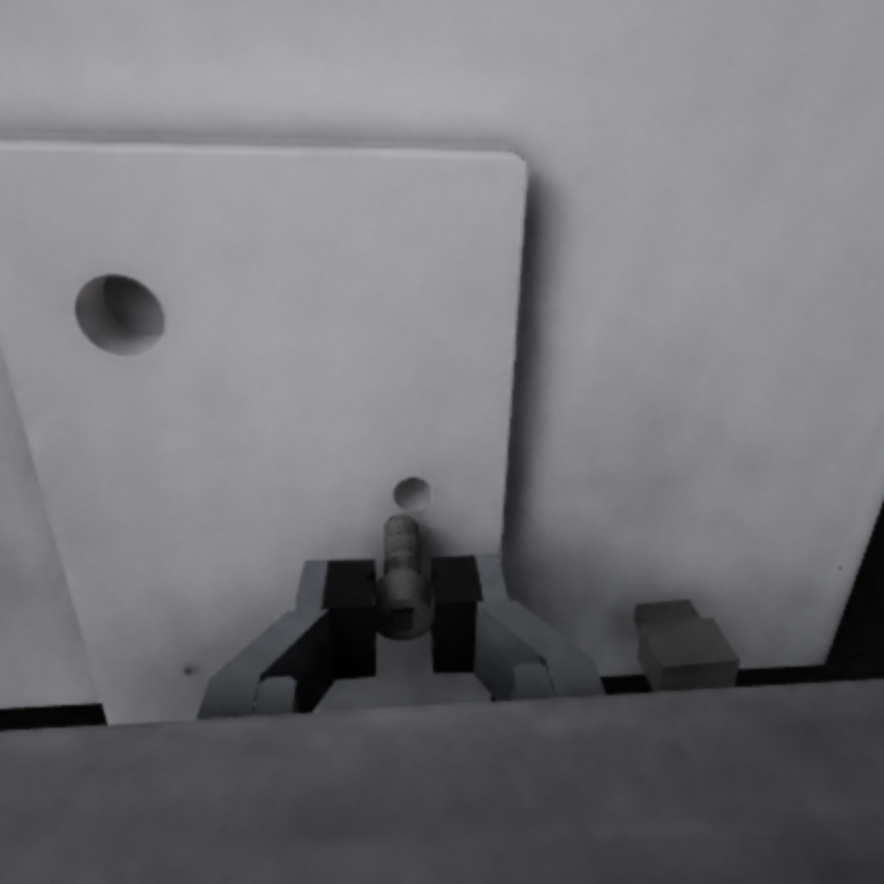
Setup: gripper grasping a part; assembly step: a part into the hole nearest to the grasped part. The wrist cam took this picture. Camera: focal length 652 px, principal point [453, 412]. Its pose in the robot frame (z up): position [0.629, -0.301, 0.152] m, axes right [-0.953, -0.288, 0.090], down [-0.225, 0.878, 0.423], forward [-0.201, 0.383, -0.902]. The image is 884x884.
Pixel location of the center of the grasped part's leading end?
[401, 526]
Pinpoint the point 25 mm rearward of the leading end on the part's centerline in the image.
[403, 607]
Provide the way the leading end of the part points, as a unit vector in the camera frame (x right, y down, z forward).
[-0.08, -0.52, 0.85]
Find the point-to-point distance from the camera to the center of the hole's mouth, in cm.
15.6 cm
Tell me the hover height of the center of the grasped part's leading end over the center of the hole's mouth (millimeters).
1.8 mm
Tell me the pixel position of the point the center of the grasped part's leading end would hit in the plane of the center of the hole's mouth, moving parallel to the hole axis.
[401, 522]
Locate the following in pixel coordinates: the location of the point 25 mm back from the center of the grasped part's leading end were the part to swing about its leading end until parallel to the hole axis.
[404, 597]
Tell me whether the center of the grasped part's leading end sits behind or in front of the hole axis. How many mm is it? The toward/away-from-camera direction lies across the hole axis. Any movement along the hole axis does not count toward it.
Behind, 7.6 mm
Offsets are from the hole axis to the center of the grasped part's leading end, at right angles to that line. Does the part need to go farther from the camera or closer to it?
Closer to the camera, by 7.6 mm.
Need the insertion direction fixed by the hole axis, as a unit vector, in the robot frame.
[0.00, 0.00, -1.00]
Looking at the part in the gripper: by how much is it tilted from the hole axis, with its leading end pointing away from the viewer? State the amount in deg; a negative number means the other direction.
-6
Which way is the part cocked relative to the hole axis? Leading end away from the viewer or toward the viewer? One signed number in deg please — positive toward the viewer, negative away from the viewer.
6
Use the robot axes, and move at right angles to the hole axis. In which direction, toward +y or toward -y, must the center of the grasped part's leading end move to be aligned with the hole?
-y
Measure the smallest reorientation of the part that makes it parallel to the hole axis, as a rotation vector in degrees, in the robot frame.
[6, 1, 0]
